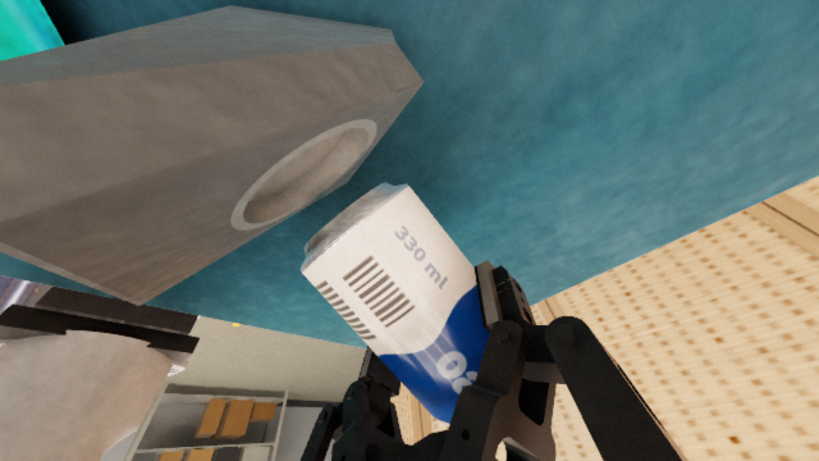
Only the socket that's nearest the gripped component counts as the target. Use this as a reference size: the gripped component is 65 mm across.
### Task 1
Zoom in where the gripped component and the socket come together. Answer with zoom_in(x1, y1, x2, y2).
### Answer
zoom_in(100, 20, 510, 430)
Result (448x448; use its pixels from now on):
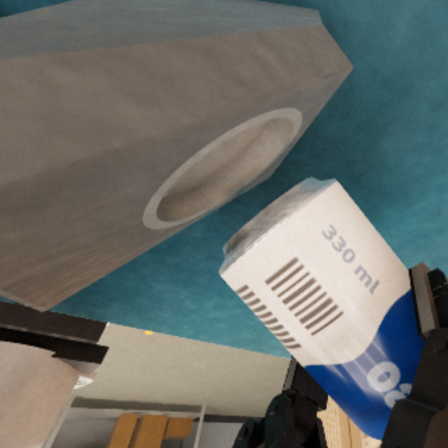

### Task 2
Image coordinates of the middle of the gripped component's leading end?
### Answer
(269, 212)

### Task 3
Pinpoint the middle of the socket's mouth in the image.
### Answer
(232, 172)

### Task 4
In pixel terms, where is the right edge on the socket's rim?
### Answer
(293, 127)

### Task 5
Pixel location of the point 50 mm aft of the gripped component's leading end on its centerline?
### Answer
(338, 294)

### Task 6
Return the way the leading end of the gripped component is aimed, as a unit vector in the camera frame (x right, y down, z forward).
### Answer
[-0.63, -0.77, -0.12]

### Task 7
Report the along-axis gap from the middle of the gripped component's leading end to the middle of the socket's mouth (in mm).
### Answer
21.9 mm

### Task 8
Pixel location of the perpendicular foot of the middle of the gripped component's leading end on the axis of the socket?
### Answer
(266, 212)

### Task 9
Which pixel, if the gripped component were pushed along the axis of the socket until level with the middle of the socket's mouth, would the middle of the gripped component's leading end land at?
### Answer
(236, 173)

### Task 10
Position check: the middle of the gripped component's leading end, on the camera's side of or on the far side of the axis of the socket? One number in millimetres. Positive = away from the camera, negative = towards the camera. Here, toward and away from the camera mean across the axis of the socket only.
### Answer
+4.7

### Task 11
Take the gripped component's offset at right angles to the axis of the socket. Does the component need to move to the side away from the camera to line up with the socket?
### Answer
No

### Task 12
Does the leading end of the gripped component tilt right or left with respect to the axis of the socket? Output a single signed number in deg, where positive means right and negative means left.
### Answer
0

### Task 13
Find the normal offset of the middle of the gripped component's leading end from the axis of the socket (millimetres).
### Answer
4.9 mm
